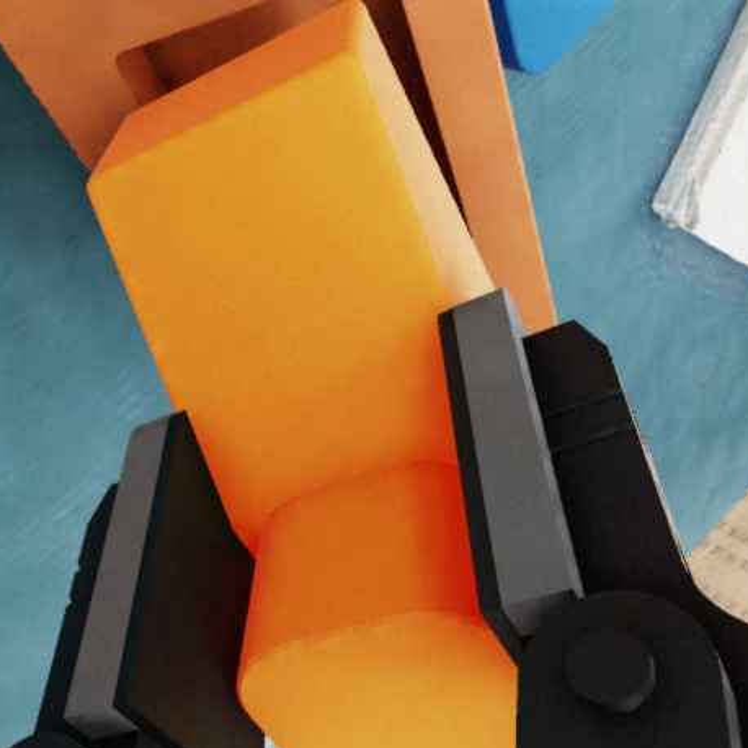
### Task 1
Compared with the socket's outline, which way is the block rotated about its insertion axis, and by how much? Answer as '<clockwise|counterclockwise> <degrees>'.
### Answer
counterclockwise 8
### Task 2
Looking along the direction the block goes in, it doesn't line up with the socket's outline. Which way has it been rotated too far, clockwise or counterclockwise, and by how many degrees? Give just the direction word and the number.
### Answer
counterclockwise 8
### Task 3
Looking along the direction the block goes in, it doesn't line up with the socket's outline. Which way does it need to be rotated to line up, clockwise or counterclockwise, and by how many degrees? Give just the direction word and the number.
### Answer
clockwise 8
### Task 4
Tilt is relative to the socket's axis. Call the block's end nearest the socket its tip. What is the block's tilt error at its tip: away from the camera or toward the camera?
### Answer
The tip is off by 17° away from the camera.
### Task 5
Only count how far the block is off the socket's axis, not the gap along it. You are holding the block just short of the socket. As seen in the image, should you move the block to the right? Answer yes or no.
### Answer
No
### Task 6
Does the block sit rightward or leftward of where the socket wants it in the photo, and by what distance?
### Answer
Rightward, 2 mm
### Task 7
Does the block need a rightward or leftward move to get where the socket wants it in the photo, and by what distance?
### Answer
Leftward, 2 mm
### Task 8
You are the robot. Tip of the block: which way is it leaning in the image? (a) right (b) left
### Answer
a
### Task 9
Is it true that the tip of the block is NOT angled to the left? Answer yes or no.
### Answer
yes
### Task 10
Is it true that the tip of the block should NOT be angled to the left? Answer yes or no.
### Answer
no
